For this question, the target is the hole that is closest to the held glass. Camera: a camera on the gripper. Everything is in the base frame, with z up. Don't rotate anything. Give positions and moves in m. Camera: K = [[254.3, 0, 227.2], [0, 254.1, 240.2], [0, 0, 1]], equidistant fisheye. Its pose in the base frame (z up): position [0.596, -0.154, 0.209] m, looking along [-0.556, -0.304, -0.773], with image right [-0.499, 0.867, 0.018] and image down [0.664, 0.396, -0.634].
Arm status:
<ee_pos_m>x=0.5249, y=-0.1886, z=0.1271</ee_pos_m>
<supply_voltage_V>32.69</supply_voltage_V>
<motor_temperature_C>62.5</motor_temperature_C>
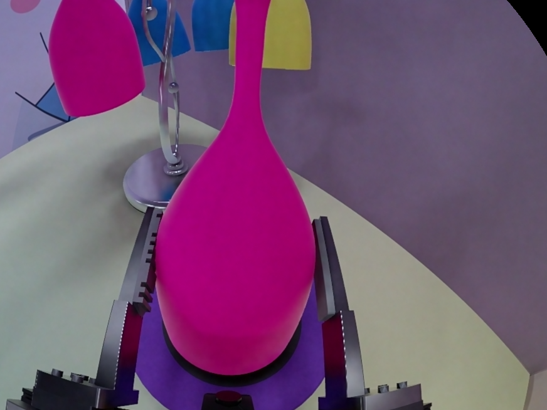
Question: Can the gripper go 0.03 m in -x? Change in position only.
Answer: x=-0.0300, y=0.0000, z=0.0000
